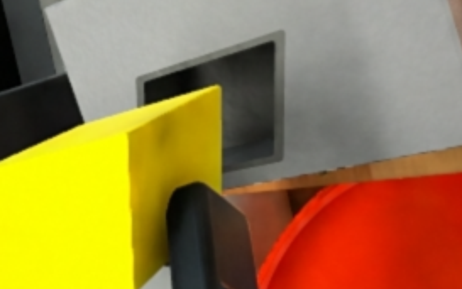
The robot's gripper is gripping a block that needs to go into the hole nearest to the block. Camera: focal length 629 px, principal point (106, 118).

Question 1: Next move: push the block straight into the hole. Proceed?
No. Shift the block 4 mm toward the top of the picture. Then slide it straight in.
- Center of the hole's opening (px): (205, 117)
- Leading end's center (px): (148, 165)
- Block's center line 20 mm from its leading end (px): (103, 194)
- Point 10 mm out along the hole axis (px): (190, 126)
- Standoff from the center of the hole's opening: 33 mm
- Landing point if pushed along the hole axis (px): (203, 129)
